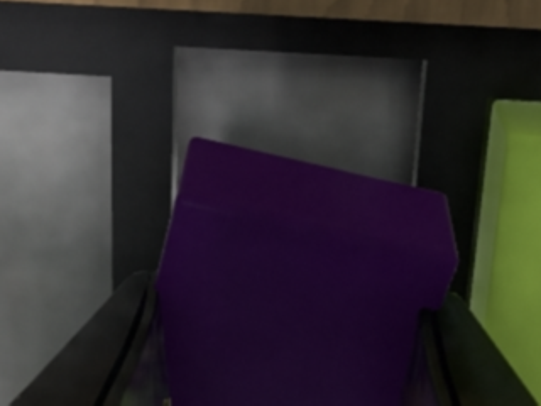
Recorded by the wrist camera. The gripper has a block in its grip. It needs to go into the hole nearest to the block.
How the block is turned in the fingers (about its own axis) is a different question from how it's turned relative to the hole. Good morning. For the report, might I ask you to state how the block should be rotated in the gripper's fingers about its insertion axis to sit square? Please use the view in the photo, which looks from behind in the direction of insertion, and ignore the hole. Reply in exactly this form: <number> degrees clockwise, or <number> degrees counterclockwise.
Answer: 11.8 degrees counterclockwise
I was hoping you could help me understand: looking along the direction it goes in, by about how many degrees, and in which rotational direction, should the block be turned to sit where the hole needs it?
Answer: 11.7° counterclockwise
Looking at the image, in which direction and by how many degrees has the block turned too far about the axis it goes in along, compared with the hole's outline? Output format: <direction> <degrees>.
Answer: clockwise 11.7
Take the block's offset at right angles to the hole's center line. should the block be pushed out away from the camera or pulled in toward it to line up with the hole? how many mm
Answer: pulled in toward the camera, 4.6 mm
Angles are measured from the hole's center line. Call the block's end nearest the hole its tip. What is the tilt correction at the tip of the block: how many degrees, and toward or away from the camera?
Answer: 8.3° away from the camera
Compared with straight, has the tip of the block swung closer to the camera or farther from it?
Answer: closer
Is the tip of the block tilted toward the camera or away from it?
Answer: toward
